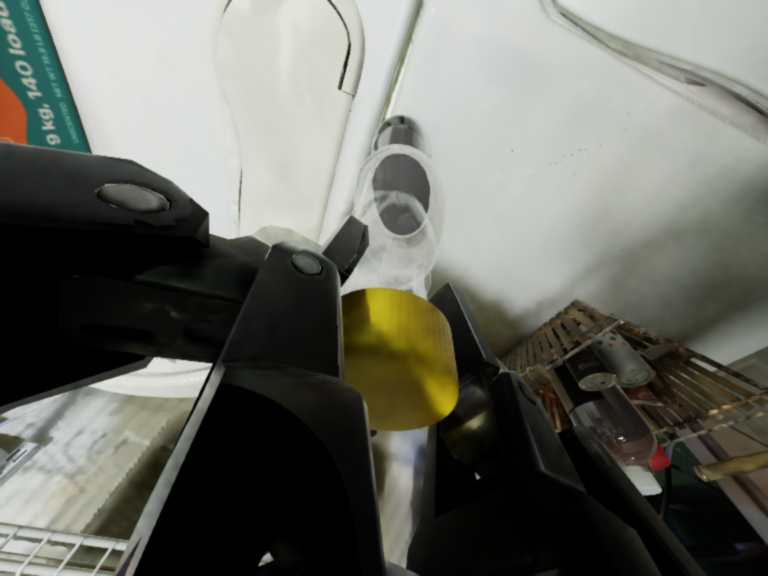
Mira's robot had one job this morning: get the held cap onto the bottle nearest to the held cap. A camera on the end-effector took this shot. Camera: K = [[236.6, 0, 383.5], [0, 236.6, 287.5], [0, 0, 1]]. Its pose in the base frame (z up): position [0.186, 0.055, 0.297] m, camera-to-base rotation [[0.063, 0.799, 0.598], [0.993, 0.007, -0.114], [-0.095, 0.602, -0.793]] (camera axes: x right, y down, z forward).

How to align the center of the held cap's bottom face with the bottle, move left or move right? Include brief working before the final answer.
Leading end at (384, 337), bottle at (382, 312)
Gap along the axis ≈ 14.1 mm
Pushed straight on, it lands at (388, 303)
Its miss has a component of 5.0 px right
Scale that way ≈ 3.12 px/mm
Offset = 5.0 / 3.12 = 1.6 mm
So: left
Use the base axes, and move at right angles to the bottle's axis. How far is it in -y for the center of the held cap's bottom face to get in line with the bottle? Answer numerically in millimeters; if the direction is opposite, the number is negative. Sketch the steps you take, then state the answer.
Move right ≈ -1.6 mm, along [0.16, 0.99, 0.00]
Move away from the camera ≈ 4.2 mm, along [0.99, -0.16, 0.00]
y: -1.6 × 0.99 + 4.2 × -0.16 = -2.3 mm
So: 2.3
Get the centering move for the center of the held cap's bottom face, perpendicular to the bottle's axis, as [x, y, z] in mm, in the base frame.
[3.9, -2.3, 0.0]
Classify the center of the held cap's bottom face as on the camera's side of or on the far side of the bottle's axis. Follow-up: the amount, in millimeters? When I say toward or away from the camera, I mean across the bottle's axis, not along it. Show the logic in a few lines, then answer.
Leading end at (384, 337), bottle at (382, 312)
Gap along the axis ≈ 14.1 mm
Pushed straight on, it lands at (388, 303)
Its miss has a component of 9.7 px towards the camera
Scale that way ≈ 2.31 px/mm
Offset = 9.7 / 2.31 = 4.2 mm
So: 4.2 mm to the camera's side
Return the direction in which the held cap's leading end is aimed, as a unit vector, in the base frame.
[-0.01, 0.00, -1.00]
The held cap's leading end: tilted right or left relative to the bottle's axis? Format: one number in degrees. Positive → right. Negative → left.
0
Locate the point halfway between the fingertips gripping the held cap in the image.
(393, 274)
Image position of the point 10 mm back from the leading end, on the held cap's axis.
(380, 370)
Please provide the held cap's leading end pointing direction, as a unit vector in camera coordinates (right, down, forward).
[0.09, -0.61, 0.79]
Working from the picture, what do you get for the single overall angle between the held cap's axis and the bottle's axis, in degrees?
0
